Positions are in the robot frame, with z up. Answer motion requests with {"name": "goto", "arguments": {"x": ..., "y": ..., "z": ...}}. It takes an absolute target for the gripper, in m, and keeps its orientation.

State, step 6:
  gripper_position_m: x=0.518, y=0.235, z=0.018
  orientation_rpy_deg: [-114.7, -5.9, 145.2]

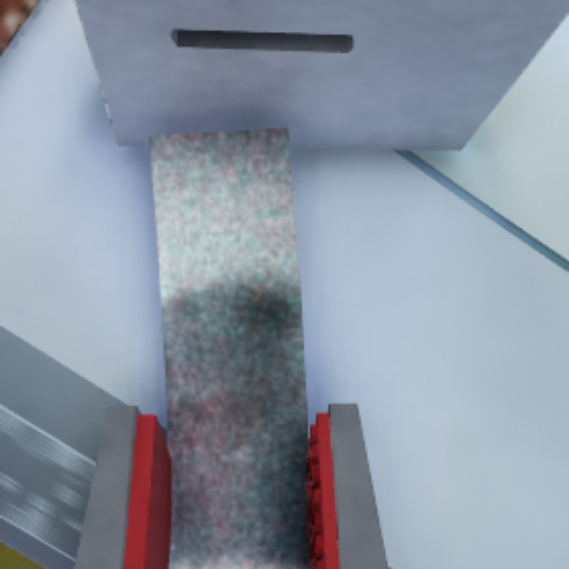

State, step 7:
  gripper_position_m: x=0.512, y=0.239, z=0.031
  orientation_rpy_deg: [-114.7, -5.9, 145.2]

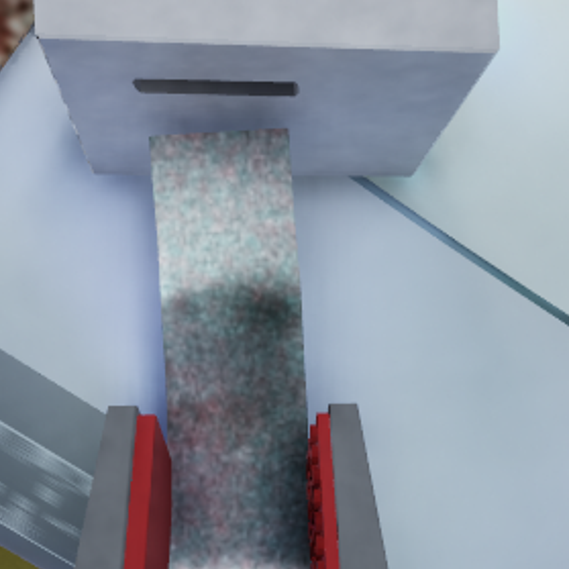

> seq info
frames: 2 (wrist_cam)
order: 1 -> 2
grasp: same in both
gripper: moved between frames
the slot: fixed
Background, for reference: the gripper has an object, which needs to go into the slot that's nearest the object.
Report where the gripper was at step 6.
x=0.518, y=0.235, z=0.018
